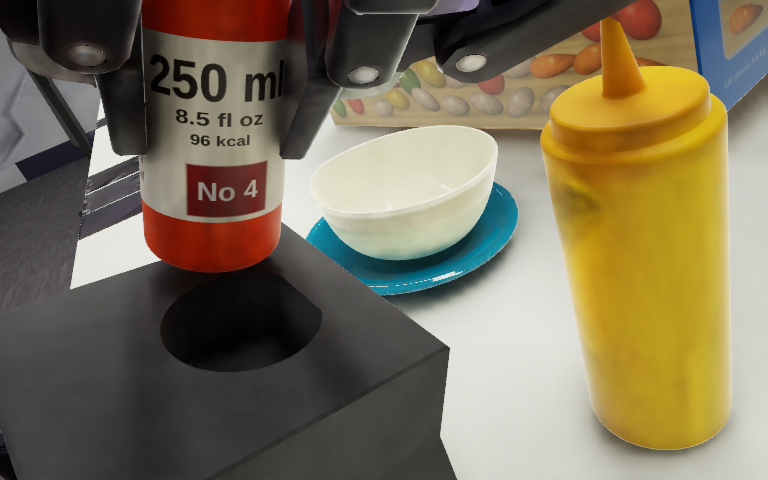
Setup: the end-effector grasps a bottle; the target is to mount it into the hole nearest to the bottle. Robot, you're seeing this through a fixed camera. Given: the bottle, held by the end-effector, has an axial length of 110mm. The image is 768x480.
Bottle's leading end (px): (214, 244)
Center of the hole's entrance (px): (243, 316)
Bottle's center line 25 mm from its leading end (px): (213, 150)
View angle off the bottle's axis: 60°
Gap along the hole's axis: 6.2 mm
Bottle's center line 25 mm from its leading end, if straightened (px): (202, 151)
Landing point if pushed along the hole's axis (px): (216, 264)
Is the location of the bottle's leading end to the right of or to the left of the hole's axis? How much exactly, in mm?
4.7 mm left
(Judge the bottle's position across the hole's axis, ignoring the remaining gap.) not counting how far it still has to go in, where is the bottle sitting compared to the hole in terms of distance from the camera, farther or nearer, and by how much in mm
farther, 23.7 mm
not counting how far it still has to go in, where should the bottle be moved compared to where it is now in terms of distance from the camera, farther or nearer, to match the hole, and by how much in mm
nearer, 23.7 mm
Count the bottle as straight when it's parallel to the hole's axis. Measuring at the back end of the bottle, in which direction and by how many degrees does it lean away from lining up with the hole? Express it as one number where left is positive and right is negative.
-6°
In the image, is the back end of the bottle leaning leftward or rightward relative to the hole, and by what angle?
Rightward, 6°
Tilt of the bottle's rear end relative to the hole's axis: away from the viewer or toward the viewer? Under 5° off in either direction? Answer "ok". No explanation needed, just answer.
ok
